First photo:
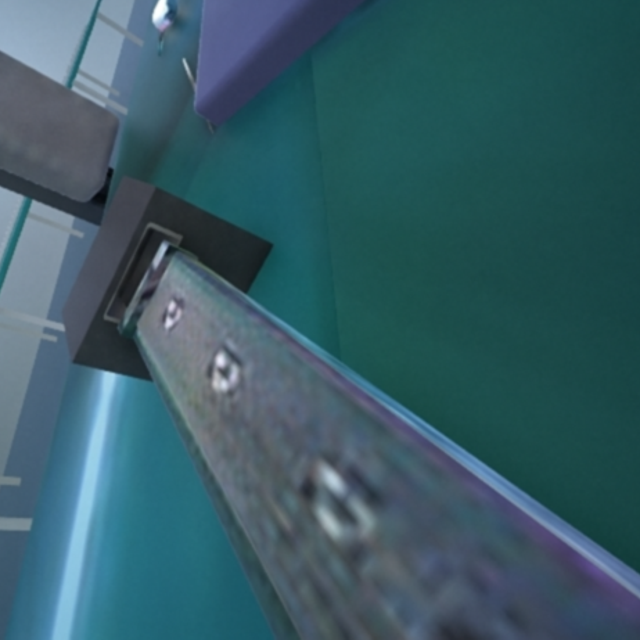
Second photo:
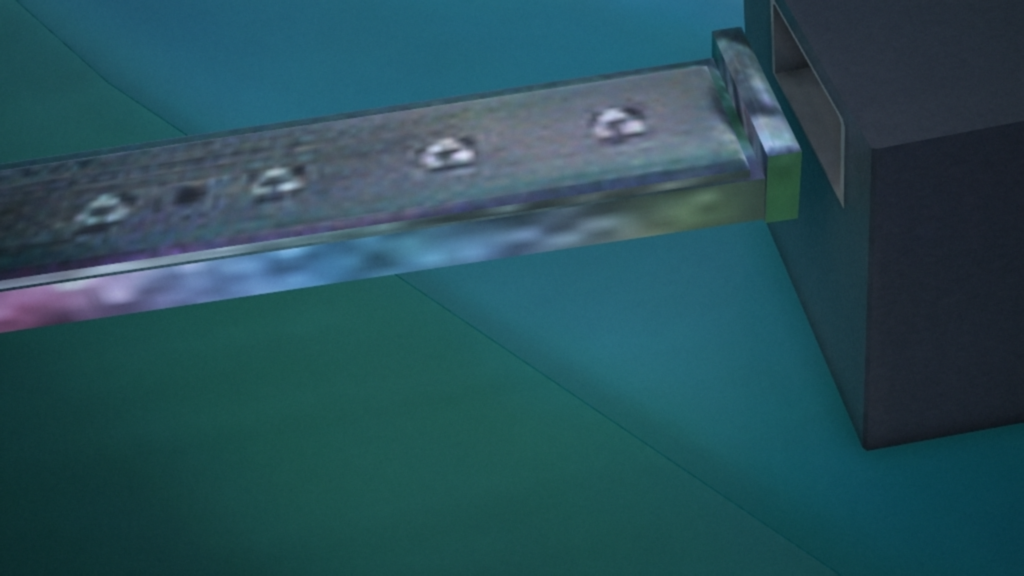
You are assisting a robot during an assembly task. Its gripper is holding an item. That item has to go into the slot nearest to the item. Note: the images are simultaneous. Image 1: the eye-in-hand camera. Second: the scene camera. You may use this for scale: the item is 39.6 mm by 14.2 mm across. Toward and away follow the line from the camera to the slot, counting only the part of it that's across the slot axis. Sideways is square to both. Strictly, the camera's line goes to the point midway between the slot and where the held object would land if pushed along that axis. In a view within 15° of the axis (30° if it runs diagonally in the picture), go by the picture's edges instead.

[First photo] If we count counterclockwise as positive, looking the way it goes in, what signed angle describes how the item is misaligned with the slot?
-2°

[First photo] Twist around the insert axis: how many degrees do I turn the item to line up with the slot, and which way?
2°, counterclockwise

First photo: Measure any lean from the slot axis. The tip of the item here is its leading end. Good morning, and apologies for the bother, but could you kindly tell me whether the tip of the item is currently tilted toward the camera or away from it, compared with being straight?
Away

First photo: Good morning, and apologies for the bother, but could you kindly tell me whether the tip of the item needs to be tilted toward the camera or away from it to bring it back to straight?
Toward

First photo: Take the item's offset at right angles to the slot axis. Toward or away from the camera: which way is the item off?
Away from the camera
